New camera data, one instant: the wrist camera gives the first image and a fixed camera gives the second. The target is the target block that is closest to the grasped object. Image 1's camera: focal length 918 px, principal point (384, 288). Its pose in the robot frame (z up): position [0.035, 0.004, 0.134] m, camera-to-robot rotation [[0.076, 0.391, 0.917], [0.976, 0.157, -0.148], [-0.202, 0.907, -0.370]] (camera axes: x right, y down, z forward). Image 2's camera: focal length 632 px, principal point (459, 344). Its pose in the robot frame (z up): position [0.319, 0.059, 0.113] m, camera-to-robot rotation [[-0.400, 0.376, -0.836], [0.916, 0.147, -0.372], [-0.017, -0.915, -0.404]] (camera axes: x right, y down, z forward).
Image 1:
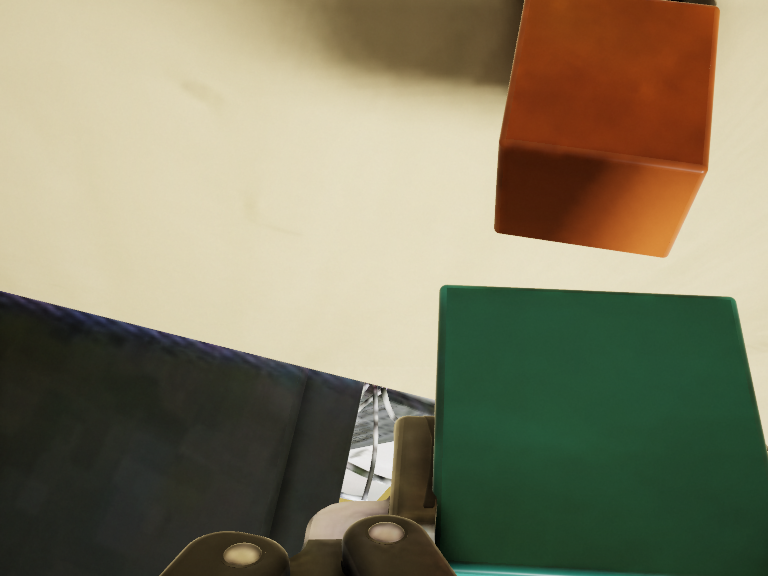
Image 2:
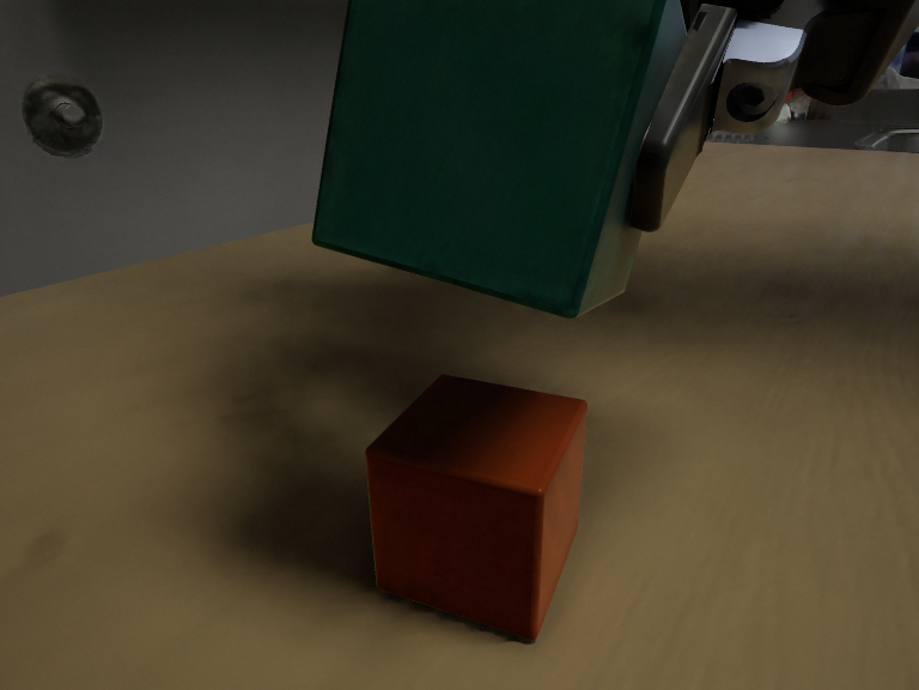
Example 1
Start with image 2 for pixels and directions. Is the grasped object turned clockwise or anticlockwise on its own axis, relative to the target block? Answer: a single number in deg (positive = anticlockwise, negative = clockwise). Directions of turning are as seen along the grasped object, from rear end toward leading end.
-1

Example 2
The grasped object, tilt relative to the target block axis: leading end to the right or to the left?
left

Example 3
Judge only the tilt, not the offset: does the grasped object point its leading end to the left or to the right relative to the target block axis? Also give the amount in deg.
13 degrees left

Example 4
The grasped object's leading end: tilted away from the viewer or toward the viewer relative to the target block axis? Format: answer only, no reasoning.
toward

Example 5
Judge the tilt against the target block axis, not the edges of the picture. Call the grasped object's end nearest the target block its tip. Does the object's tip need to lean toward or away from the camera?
It needs to lean away from the camera.

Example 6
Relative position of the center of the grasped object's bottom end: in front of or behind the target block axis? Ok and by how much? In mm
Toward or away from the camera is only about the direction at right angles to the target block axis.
0.5 mm behind

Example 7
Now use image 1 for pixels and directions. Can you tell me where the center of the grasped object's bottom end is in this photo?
(568, 362)

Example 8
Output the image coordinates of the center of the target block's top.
(589, 206)

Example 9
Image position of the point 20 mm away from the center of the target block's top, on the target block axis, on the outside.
(577, 294)

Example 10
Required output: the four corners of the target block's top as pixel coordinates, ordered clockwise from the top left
(497, 142), (712, 171), (668, 261), (491, 234)

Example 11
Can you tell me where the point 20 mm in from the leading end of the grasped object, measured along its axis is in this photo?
(573, 457)

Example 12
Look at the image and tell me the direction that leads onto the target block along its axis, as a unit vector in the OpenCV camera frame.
[0.20, -0.91, 0.37]

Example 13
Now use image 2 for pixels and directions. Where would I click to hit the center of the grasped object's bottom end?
(483, 272)

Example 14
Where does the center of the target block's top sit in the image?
(482, 421)

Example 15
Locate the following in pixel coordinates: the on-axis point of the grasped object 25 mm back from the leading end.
(511, 145)

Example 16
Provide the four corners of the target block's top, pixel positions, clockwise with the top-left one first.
(359, 448), (440, 371), (591, 398), (543, 493)

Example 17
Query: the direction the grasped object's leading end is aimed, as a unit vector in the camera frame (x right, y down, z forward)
[-0.21, 0.94, 0.25]

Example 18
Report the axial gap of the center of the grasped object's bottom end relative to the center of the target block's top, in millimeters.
34.5

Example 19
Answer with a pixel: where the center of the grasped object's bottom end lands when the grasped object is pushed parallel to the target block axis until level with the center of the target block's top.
(483, 420)

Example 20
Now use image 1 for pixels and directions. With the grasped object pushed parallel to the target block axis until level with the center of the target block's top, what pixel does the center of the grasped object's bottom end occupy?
(589, 205)
